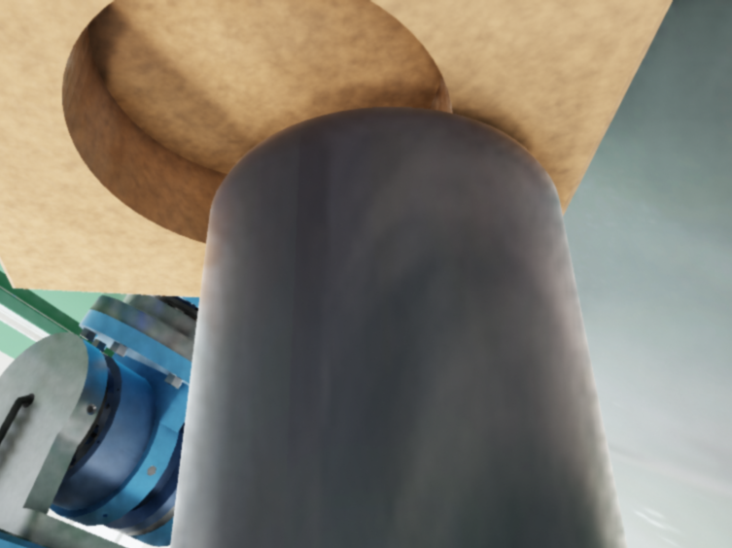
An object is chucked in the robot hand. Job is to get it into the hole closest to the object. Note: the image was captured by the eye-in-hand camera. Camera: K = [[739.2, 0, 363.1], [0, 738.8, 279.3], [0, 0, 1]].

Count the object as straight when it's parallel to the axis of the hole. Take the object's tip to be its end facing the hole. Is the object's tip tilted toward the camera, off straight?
Yes.
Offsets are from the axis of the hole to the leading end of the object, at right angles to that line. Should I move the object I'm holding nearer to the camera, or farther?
I should move it nearer.
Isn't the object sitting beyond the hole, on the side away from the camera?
Yes
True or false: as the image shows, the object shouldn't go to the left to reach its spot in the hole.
False
